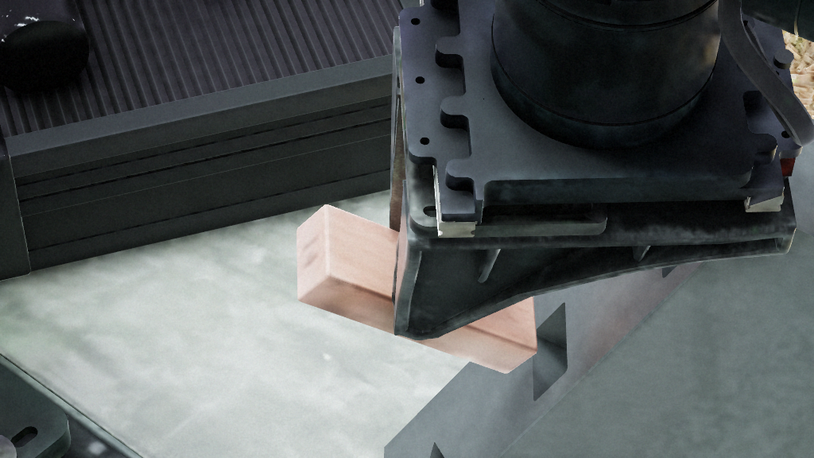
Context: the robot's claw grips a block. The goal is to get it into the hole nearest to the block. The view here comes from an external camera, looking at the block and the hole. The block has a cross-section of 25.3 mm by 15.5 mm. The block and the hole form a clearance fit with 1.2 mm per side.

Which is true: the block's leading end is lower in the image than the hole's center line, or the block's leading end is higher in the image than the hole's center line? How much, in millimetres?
2.9 mm higher
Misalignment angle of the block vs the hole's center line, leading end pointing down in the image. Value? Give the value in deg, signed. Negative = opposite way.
-3
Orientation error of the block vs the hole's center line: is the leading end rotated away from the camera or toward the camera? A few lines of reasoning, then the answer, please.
If it were straight, the block would be seen about 65° from end-on
It's seen about 57° from end-on
Its back end leans 65 - 57 = 8° toward the camera, so its leading end points away from the camera
Answer: Away
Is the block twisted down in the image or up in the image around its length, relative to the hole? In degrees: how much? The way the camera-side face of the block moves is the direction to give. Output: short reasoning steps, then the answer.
Across its leading end, its midline runs from (517, 292) to (523, 364)
Matched to the hole, that would run from (514, 294) to (525, 362)
So it's rolled about 6° down in the image
Answer: 6° down
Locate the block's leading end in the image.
(520, 328)
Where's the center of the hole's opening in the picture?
(549, 351)
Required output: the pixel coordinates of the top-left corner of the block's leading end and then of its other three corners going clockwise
(501, 304), (533, 280), (539, 352), (507, 375)
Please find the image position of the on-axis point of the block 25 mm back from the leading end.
(453, 303)
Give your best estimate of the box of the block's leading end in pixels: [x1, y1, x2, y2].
[501, 280, 539, 375]
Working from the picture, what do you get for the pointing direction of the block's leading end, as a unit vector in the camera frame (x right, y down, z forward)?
[0.81, 0.31, 0.50]
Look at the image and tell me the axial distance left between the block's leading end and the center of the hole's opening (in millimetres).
13.1
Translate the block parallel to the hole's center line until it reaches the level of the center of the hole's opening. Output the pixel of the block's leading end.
(556, 344)
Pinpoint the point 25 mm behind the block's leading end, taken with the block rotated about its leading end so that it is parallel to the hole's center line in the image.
(449, 297)
